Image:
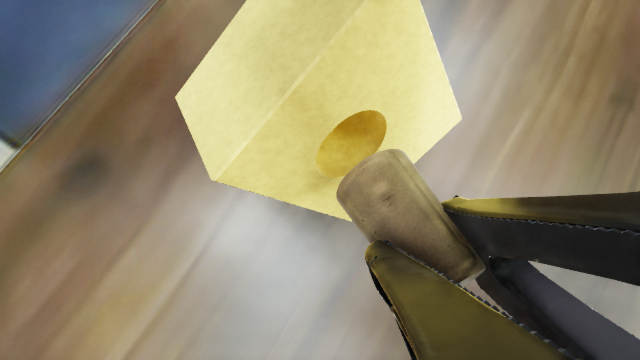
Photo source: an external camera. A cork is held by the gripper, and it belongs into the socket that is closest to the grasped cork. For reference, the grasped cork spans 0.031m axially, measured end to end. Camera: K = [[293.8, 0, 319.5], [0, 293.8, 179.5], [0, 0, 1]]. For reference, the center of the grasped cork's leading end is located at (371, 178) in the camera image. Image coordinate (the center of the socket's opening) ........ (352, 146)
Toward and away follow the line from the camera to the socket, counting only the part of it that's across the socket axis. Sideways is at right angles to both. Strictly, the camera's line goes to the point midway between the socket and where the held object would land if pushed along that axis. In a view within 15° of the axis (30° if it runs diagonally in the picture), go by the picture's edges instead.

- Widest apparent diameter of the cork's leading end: 83 px
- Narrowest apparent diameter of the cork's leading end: 38 px
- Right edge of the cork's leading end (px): (405, 153)
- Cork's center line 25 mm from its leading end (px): (435, 263)
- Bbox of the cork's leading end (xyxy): [335, 147, 406, 205]
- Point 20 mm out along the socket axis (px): (397, 196)
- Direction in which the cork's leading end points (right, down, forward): [-0.44, -0.71, 0.55]
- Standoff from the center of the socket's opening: 12 mm
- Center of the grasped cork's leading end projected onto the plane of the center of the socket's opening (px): (345, 148)
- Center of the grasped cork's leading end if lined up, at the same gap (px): (379, 176)
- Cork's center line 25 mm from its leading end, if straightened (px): (441, 259)
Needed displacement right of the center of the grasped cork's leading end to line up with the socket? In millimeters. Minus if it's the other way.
+2
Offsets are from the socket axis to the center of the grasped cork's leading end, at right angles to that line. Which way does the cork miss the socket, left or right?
left
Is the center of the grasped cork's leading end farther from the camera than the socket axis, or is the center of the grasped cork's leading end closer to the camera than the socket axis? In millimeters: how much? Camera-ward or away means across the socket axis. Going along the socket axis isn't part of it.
Closer, 2 mm
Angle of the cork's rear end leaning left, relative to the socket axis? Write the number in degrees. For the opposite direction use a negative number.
+4
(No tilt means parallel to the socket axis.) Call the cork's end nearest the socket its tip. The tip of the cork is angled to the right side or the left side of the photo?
It is angled to the right side.
